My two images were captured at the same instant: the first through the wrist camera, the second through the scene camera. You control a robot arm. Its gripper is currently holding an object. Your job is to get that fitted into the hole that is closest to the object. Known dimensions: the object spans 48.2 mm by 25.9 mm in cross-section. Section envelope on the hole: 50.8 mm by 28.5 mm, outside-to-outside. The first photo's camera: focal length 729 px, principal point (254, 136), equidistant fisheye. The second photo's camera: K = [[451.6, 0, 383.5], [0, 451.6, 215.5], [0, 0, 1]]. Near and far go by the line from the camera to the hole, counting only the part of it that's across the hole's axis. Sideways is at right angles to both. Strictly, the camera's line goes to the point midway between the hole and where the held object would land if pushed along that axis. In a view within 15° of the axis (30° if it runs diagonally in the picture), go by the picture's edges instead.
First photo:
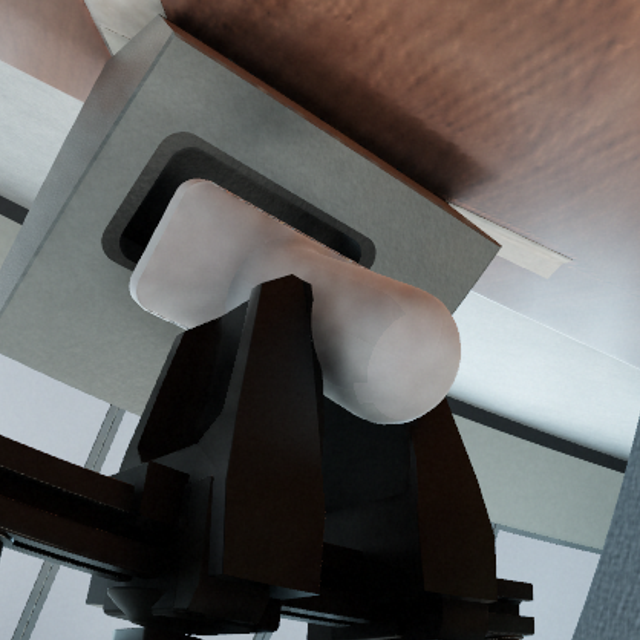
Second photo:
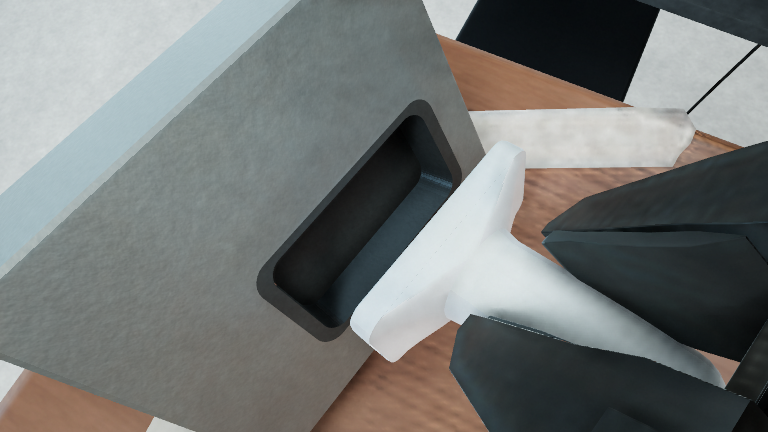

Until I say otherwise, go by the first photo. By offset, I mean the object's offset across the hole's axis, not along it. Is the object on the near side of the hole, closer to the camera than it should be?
Yes
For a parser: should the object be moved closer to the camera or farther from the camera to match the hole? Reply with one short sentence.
It should be moved farther from the camera.
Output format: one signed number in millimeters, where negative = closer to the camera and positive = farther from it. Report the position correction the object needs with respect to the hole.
1.6
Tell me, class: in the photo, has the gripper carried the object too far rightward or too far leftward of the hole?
It has carried it too far leftward.
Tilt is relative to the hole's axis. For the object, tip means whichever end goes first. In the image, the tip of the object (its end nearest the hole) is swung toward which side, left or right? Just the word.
left
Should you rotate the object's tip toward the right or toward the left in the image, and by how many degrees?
Toward the right, 16°
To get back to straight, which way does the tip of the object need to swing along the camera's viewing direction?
Toward the camera
